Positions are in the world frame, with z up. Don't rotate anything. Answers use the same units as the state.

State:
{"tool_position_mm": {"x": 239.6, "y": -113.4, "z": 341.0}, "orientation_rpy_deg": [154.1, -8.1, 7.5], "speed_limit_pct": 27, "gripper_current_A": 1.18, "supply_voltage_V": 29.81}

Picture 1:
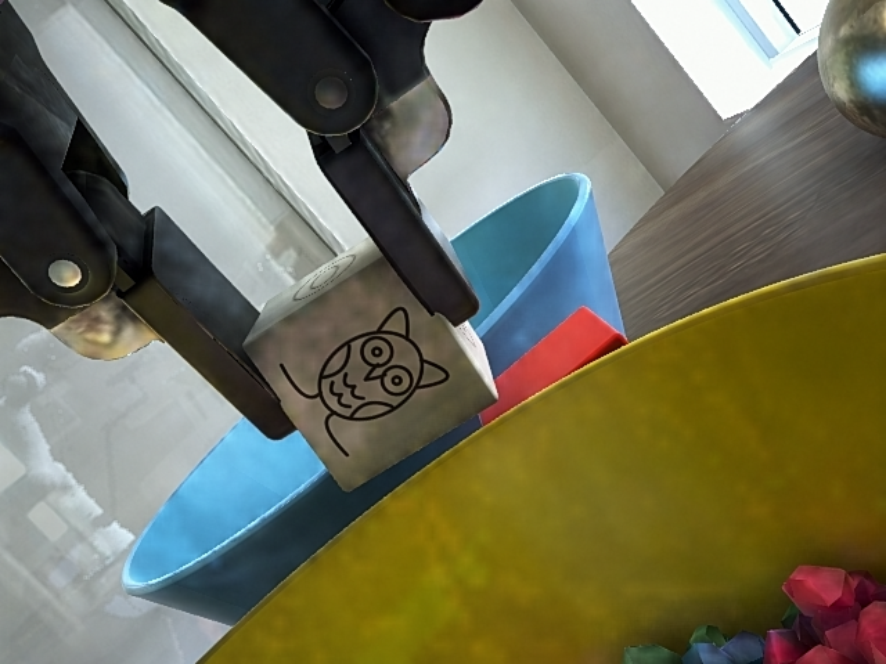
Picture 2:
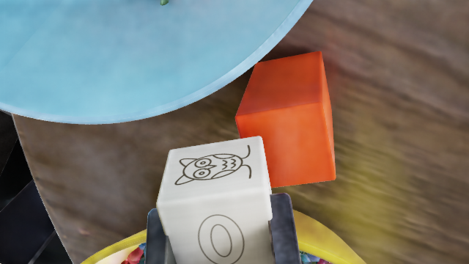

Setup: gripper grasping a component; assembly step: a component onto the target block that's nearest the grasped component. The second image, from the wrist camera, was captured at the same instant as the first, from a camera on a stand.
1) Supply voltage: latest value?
29.81 V
